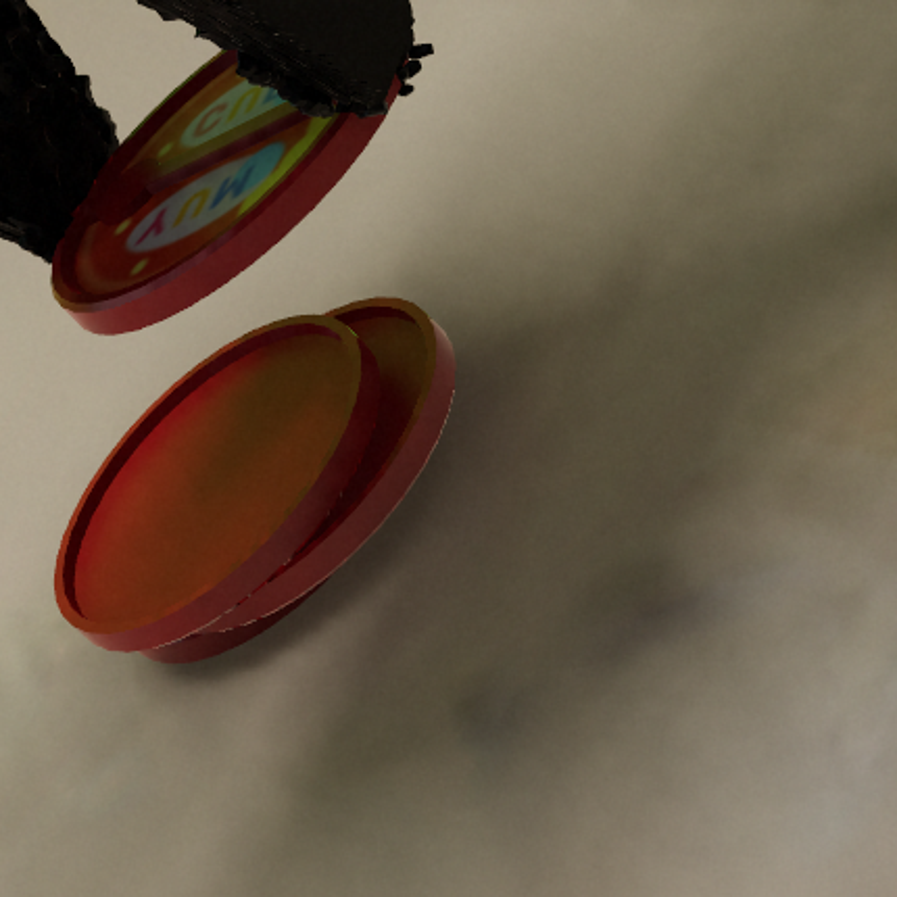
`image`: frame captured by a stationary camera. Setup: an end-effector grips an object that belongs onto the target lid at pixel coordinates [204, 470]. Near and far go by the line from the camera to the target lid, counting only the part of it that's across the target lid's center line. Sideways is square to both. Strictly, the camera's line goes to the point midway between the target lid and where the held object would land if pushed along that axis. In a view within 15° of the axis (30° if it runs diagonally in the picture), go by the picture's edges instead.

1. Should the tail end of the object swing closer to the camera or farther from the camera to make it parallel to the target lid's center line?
closer
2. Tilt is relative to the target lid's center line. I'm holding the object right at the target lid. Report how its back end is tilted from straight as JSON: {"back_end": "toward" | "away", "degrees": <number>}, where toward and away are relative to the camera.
{"back_end": "away", "degrees": 2.9}
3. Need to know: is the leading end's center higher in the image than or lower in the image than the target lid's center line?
higher
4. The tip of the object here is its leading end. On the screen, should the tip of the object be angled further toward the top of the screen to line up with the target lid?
Yes
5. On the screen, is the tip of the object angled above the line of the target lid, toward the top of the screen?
No
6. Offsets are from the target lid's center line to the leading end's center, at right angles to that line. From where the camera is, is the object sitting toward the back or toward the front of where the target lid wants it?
front
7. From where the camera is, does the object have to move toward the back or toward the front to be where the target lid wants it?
back
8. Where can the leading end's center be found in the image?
[238, 171]
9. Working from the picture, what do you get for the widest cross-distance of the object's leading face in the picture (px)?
439 px
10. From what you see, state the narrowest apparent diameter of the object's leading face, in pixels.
149 px
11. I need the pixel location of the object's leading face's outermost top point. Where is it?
[396, 18]
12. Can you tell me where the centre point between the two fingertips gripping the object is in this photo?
[244, 151]
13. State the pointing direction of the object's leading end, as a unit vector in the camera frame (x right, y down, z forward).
[0.61, 0.65, 0.45]
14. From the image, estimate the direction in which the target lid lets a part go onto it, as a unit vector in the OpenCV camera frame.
[0.62, 0.61, 0.50]
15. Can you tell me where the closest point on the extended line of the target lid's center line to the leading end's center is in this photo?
[22, 301]
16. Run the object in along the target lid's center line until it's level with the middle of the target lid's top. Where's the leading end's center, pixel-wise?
[418, 353]
